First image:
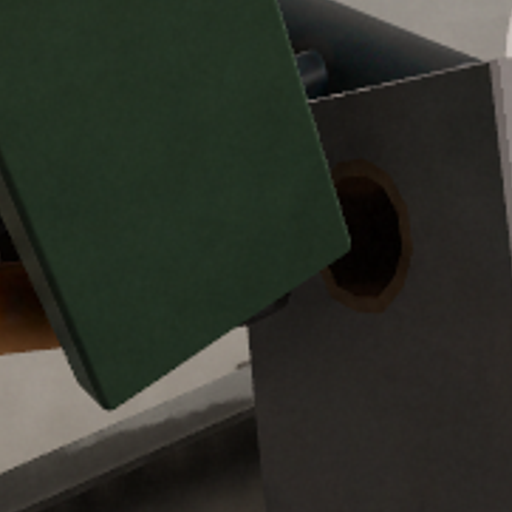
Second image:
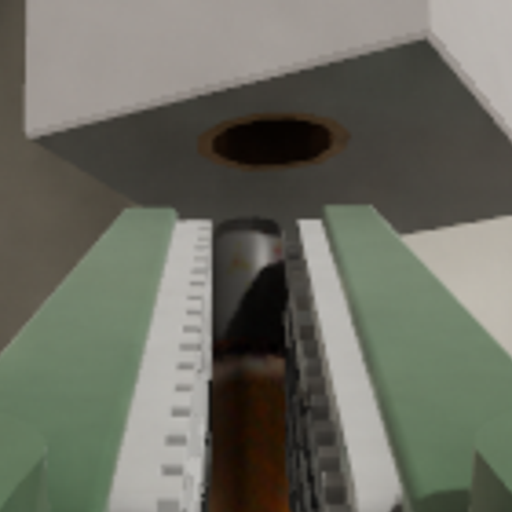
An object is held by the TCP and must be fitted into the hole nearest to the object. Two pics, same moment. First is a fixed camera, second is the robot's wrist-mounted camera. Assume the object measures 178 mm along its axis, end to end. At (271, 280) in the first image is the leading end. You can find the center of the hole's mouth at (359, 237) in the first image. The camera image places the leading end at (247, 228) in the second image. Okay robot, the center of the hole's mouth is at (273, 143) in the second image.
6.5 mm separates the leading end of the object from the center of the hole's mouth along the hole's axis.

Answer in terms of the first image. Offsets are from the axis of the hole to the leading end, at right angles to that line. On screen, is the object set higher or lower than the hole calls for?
lower
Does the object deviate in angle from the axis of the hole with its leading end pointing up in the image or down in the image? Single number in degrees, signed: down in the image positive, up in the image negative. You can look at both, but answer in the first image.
0
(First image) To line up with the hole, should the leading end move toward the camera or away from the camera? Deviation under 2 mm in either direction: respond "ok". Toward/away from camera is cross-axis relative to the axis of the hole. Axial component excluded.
Toward
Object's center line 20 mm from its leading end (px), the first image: (59, 300)
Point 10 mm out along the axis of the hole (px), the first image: (260, 246)
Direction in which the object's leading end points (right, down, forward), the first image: [0.84, -0.02, 0.54]
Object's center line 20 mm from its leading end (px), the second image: (247, 436)
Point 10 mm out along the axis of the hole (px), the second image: (274, 247)
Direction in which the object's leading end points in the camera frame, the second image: [0.01, -0.98, 0.18]
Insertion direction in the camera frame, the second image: [0.00, -0.98, 0.18]
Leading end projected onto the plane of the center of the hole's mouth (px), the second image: (246, 162)
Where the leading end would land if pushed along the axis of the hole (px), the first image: (334, 273)
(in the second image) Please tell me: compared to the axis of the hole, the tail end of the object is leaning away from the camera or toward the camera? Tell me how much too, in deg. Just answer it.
0°
